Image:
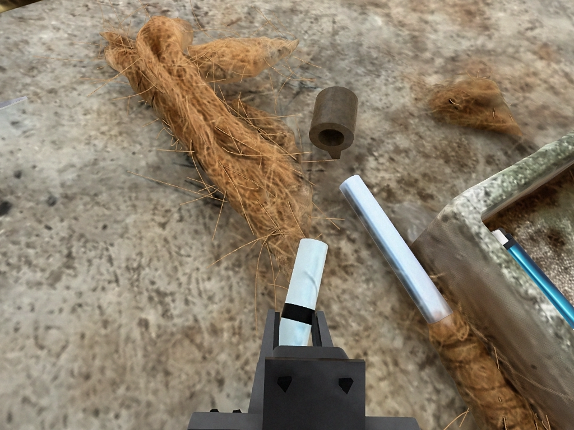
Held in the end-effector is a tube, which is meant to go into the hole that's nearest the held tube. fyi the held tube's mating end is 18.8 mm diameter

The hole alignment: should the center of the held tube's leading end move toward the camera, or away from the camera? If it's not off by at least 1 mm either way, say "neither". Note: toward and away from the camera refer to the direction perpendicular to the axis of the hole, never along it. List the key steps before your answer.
Leading end at (314, 243), hole at (331, 138)
Gap along the axis ≈ 91.5 mm
Pushed straight in, it lands at (331, 134)
Its miss has a component of 3.2 px toward the camera
Scale that way ≈ 0.82 px/mm
Offset = 3.2 / 0.82 = 3.9 mm
Answer: away
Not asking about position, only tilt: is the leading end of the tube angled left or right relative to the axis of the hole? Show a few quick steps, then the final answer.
Leading end at (314, 243)
50 mm back along its center line: (296, 319)
If it were straight, that would be at (301, 320)
The difference has a component of 4.9 px left
At about 1.65 px/mm, that's 4.9 / 1.65 = 3.0 mm
Its tail end leans asin(3.0 / 50) = 3° that way, so its leading end points right
Answer: right
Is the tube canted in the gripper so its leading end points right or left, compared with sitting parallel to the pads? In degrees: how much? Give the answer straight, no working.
right, 13 deg
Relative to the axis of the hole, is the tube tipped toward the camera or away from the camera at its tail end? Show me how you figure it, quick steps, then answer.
If it were straight, the tube would be seen about 71° from end-on
It's seen about 74° from end-on
Its tail end leans 74 - 71 = 3° away from the camera, so its leading end points toward the camera
Answer: away
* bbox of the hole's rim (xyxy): [317, 129, 344, 146]
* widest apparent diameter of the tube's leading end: 28 px
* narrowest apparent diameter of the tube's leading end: 8 px
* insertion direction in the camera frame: [0.19, -0.90, 0.40]
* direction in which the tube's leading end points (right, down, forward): [0.24, -0.91, 0.34]
